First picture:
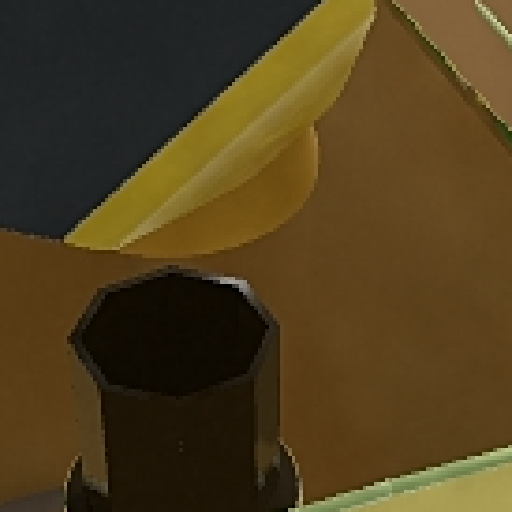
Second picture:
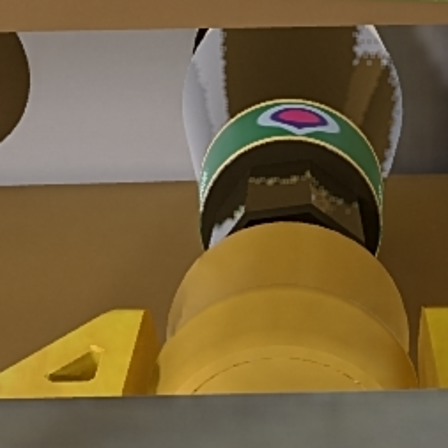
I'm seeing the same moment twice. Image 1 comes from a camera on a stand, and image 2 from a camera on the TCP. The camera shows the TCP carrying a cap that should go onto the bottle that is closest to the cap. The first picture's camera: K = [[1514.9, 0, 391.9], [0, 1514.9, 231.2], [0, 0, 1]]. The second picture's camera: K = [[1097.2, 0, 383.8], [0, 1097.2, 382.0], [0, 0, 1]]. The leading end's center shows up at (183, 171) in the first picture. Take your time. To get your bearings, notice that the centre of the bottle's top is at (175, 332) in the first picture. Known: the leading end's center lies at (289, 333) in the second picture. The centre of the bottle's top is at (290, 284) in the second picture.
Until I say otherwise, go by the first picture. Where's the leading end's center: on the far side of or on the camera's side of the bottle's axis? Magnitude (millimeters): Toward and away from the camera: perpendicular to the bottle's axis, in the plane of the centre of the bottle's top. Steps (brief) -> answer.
The first picture: leading end at (183, 171), bottle at (175, 332)
The second picture: leading end at (289, 333), bottle at (290, 284)
Let g be the gap along the axis, d the offset away from the first picture's camera, and s the offset to the right in the first picture
s ≈ 2.0 mm
In the first picture it looks 19.9 mm out along the axis: 0.75 g + 0.67 d = 19.9
In the second picture it looks 0.0 mm across the axis (right is positive): -0.97 d + 0.23 s = 0.0
Solving: g = 26.1 mm, d = 0.5 mm
=> 0.5 mm to the far side
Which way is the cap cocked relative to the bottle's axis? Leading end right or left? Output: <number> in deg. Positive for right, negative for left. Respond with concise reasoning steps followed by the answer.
Leading end at (183, 171)
10 mm back along its center line: (175, 105)
If it were straight, that would be at (180, 104)
The difference has a component of 4.9 px left
At about 8.35 px/mm, that's 4.9 / 8.35 = 0.6 mm
Its tail end leans asin(0.6 / 10) = 3° that way, so its leading end points right
=> +3
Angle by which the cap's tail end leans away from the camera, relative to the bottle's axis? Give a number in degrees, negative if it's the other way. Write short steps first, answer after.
Leading end at (183, 171)
10 mm back along its center line: (175, 105)
If it were straight, that would be at (180, 104)
The difference has a component of 0.0 px towards the camera
At about 4.56 px/mm, that's 0.0 / 4.56 = 0.0 mm
Its tail end leans asin(0.0 / 10) = 0° that way
=> 0
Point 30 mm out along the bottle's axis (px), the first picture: (166, 150)
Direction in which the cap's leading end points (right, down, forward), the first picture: [0.01, 0.78, 0.62]
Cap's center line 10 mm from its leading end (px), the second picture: (287, 365)
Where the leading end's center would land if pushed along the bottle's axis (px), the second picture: (290, 272)
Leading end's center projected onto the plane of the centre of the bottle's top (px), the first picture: (190, 329)
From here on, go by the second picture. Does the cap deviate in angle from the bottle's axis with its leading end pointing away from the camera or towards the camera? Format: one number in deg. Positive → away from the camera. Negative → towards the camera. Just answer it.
-3
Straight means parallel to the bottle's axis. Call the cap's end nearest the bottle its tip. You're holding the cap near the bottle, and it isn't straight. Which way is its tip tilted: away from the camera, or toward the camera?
toward
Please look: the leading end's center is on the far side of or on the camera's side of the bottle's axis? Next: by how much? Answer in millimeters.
2.1 mm to the camera's side
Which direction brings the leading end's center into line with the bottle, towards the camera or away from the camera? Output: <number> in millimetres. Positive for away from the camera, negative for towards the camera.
+2.1
